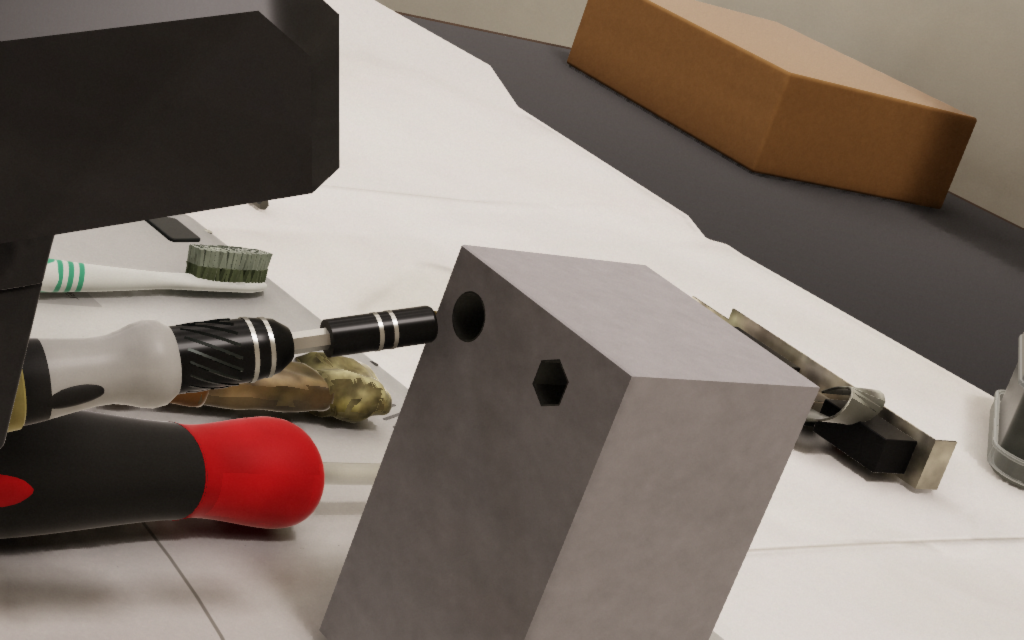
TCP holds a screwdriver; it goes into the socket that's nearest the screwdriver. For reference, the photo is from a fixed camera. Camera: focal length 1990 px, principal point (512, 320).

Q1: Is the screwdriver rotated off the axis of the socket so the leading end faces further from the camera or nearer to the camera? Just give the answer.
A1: nearer

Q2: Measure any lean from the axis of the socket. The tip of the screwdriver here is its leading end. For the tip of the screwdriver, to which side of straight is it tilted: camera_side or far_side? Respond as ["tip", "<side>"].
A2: ["tip", "camera_side"]

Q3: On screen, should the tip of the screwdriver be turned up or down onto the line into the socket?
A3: down

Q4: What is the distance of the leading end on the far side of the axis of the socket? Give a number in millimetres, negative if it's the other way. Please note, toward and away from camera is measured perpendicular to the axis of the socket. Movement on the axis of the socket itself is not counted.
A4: 1

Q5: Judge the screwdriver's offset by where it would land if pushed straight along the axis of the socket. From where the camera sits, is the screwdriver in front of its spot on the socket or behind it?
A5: behind

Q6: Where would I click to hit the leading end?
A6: (430, 323)

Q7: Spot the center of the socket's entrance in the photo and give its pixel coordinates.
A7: (468, 316)

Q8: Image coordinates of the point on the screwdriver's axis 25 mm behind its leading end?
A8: (296, 342)

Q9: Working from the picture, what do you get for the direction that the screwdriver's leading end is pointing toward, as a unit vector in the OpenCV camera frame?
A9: [0.89, -0.13, 0.43]

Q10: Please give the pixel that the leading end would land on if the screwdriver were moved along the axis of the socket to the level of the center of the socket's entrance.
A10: (464, 326)

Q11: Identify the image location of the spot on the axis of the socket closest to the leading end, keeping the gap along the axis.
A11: (434, 313)
